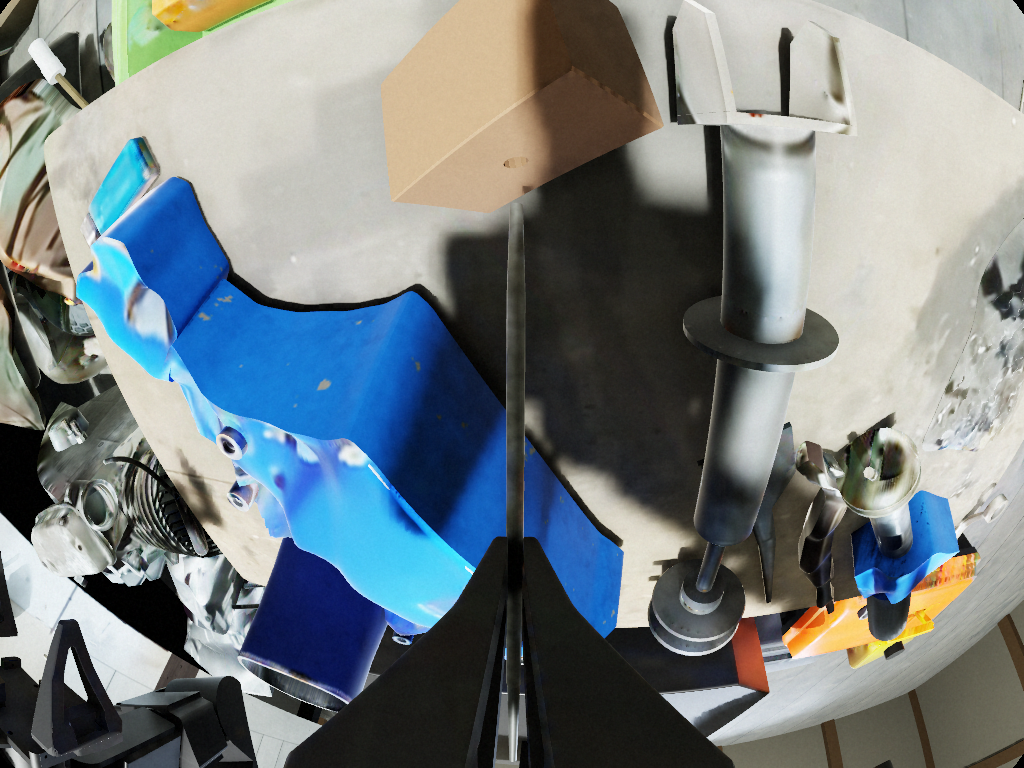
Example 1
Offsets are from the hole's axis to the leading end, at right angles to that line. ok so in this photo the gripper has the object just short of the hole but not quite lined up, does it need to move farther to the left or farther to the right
farther to the right
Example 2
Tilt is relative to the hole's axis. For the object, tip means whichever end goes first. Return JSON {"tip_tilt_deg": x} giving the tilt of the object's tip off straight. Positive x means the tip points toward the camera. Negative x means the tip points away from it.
{"tip_tilt_deg": 4}
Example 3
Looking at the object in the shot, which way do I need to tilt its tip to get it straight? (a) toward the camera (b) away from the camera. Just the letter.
b
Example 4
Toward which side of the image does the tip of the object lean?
Right
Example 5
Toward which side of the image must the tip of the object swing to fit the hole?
Left
